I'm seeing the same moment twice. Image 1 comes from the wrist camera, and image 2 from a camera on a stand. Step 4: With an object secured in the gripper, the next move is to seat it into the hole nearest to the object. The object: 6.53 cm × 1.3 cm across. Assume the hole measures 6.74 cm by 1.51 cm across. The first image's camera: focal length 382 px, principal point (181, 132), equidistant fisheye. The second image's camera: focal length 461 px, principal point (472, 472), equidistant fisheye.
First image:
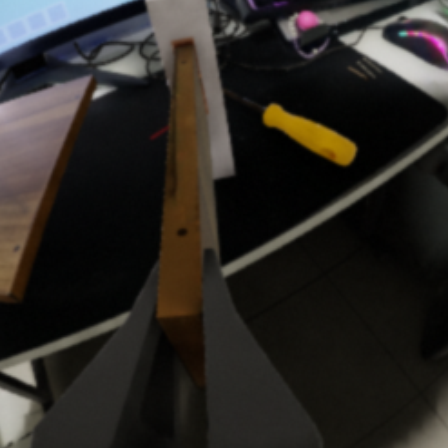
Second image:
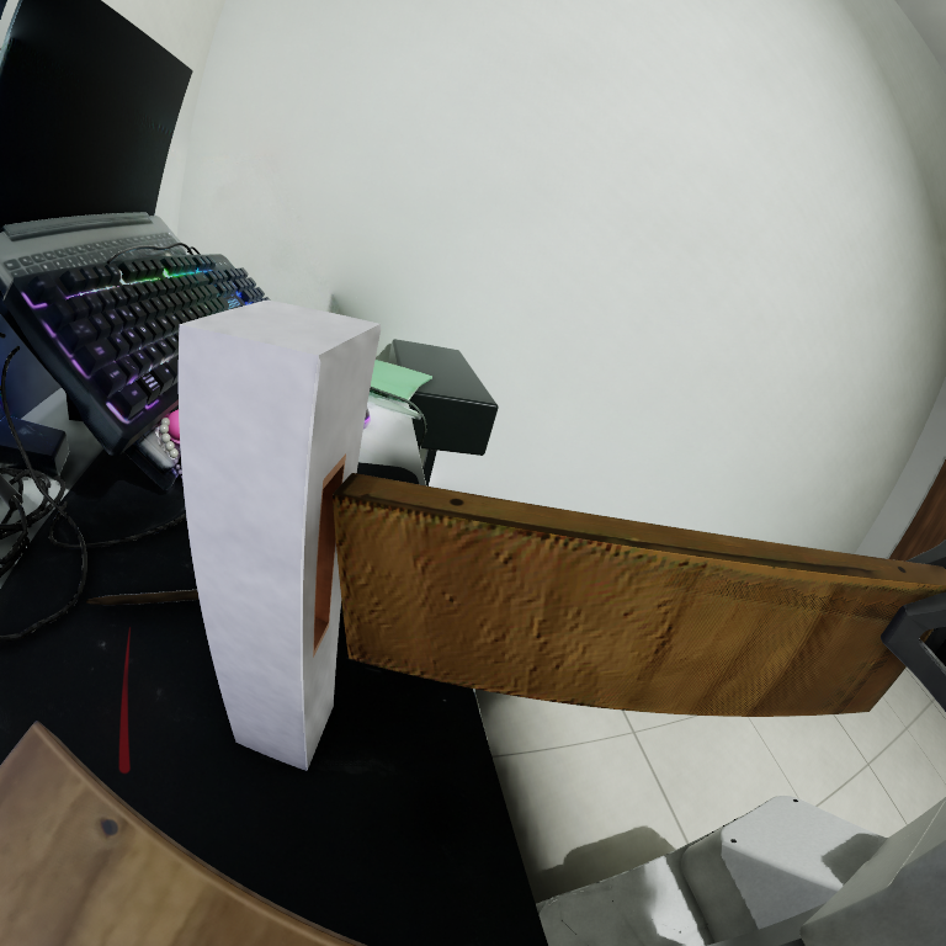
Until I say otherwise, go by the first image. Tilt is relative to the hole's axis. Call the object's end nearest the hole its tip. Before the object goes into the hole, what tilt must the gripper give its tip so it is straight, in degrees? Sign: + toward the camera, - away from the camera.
+9°

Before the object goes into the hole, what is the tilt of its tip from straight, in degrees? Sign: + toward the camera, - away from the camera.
-9°

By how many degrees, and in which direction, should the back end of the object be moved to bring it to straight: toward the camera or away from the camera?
9°, away from the camera

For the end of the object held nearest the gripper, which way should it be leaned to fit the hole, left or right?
right

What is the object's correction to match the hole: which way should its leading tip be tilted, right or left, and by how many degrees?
Left, 4 degrees

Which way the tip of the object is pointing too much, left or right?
It points too much to the right.
